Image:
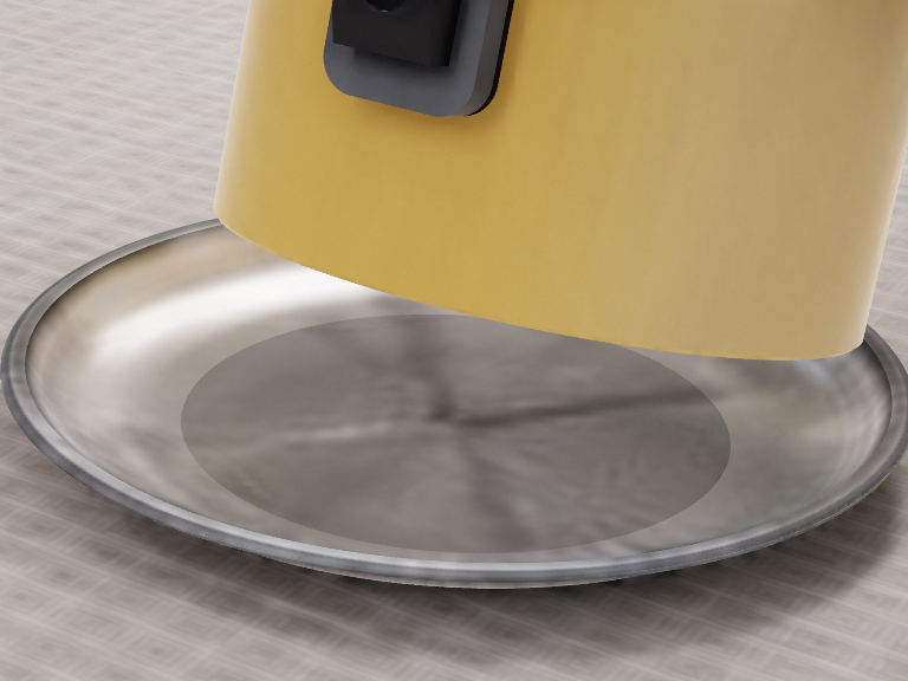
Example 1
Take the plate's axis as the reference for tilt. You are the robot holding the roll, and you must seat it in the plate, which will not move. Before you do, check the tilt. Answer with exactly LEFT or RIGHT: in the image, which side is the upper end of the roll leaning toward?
RIGHT
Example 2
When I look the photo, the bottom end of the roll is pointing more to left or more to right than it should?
left
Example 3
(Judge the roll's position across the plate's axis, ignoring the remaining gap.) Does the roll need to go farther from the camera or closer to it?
Farther from the camera, by 7.2 mm.
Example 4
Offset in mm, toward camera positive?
7.2 mm
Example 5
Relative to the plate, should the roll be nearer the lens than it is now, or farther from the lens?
Farther
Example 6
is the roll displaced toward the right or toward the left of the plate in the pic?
toward the right
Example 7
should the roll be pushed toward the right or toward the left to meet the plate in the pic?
toward the left
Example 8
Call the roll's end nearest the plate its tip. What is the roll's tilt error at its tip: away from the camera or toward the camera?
The tip is off by 12° toward the camera.
